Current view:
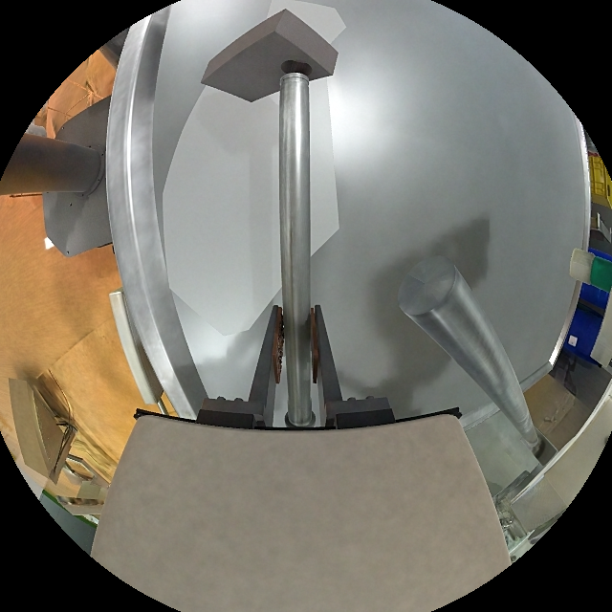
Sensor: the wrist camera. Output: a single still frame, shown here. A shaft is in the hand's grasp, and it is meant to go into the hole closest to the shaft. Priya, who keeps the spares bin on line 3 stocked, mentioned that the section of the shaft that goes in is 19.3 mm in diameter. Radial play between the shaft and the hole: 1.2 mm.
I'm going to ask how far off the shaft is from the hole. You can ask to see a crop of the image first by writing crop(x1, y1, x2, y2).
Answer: crop(200, 40, 340, 180)
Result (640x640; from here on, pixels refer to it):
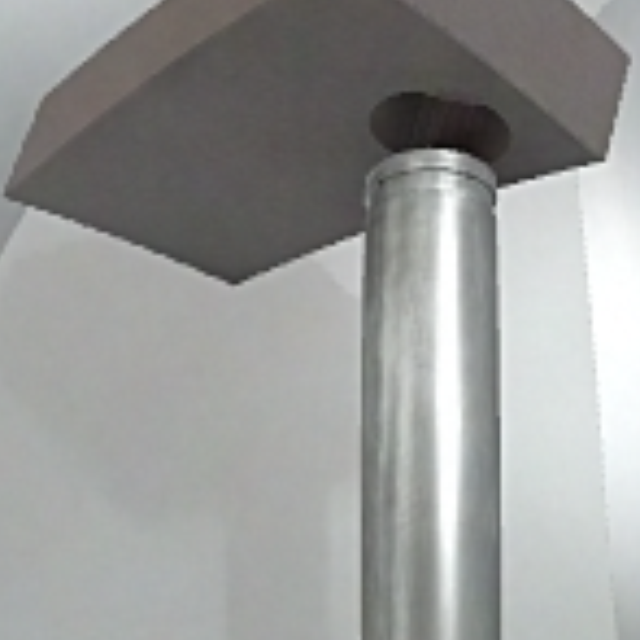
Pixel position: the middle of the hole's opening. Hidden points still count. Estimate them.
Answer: (439,131)
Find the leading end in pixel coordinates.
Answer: (431,179)
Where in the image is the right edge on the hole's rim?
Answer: (510,146)
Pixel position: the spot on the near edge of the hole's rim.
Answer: (451,92)
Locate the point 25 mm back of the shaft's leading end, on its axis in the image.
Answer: (430,306)
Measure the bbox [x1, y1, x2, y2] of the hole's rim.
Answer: [368, 90, 511, 168]
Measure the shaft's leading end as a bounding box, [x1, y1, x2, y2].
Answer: [365, 145, 496, 210]
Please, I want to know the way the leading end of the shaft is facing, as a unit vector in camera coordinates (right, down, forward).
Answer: [-0.01, -0.93, -0.36]
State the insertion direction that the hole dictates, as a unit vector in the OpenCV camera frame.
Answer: [0.19, -0.92, -0.34]
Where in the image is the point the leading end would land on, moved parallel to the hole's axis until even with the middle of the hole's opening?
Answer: (443,137)
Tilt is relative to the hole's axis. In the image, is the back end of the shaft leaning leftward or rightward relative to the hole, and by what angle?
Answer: Rightward, 11°
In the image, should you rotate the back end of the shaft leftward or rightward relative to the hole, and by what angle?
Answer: Leftward, 11°
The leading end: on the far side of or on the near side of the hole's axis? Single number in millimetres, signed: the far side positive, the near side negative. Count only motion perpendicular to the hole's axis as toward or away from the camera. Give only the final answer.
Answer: 1.5
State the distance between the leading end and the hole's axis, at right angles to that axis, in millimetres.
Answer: 1.7
